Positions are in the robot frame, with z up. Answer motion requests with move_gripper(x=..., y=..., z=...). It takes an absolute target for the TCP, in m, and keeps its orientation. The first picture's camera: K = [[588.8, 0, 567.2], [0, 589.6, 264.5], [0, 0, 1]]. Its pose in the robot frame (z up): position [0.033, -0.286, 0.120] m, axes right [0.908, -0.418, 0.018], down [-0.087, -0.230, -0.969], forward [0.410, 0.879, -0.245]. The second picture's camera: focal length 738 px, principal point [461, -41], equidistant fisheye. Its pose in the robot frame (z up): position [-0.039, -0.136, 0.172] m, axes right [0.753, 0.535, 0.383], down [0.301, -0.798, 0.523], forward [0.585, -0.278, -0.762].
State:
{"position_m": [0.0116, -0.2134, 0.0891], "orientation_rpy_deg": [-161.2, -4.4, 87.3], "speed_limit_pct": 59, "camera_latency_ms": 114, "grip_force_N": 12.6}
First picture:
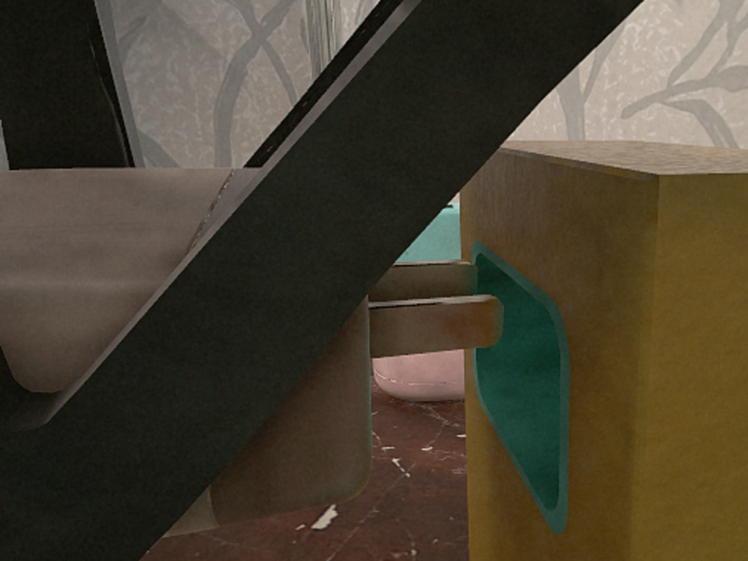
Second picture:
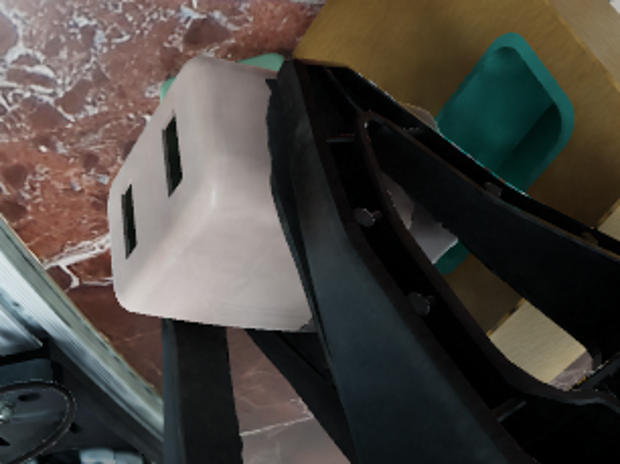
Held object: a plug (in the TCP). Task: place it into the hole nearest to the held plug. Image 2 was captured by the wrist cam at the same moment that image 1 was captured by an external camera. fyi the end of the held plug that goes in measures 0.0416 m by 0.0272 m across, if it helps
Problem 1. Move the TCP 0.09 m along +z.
move_gripper(x=0.0116, y=-0.2134, z=0.1791)

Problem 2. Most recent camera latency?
114 ms

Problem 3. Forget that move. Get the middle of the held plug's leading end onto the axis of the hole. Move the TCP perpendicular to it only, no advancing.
move_gripper(x=0.0120, y=-0.2041, z=0.0754)
